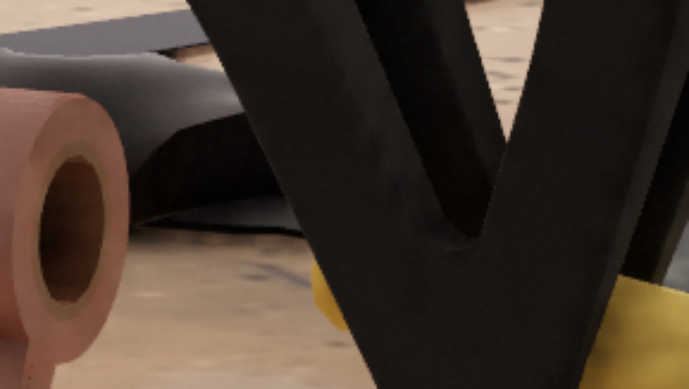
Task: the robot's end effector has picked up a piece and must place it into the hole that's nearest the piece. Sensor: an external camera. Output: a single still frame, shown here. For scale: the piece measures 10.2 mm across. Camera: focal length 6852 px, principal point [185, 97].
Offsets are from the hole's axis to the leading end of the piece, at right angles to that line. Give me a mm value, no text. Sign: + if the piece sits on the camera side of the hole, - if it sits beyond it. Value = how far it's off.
-3
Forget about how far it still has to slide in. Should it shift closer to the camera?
Yes
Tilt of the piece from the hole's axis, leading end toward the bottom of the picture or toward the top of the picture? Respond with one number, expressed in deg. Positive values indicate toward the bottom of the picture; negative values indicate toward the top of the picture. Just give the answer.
-9
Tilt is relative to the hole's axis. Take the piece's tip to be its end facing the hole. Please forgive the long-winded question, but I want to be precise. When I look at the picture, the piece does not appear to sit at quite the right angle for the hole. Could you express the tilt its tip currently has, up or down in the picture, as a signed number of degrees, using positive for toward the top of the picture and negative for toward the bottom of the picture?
+9°
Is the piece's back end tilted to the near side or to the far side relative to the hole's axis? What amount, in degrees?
far side, 2°
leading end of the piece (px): [323, 263]
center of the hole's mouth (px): [71, 230]
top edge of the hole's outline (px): [79, 154]
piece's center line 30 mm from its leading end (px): [669, 356]
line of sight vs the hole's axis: 65°
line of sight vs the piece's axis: 69°
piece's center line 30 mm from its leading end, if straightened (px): [674, 296]
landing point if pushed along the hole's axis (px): [85, 240]
